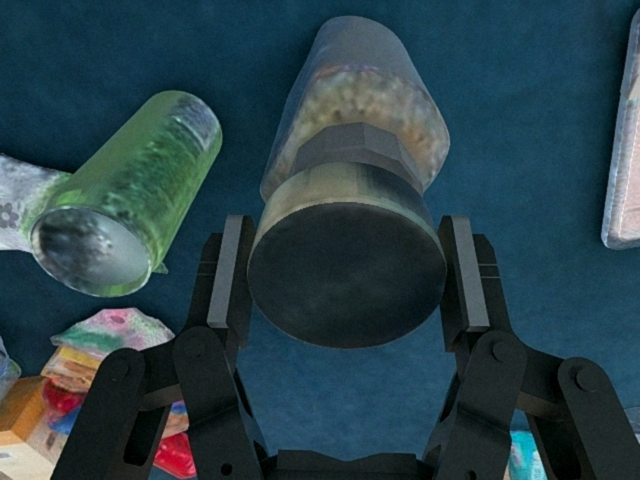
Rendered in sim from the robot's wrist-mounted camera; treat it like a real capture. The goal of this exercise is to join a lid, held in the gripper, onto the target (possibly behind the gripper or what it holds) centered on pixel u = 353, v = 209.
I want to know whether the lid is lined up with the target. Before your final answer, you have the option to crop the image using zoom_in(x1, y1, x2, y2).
zoom_in(170, 10, 480, 320)
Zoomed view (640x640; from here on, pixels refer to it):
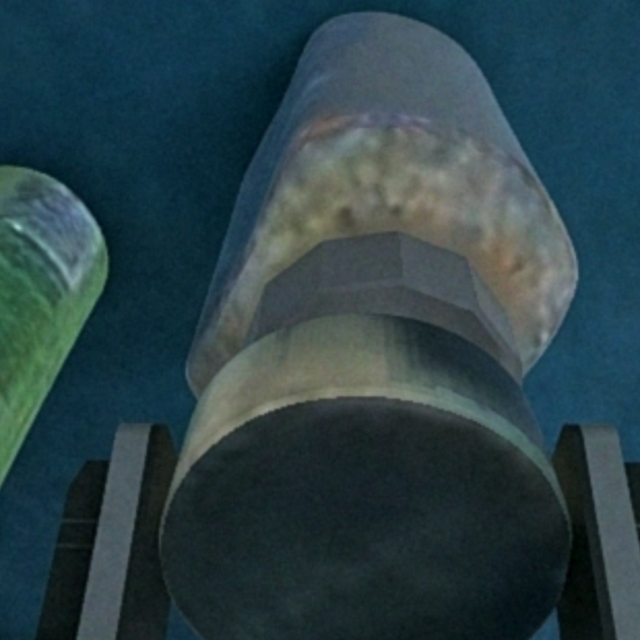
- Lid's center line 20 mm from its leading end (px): (362, 551)
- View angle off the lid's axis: 36.3°
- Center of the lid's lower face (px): (361, 474)
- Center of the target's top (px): (378, 412)
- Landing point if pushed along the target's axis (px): (359, 411)
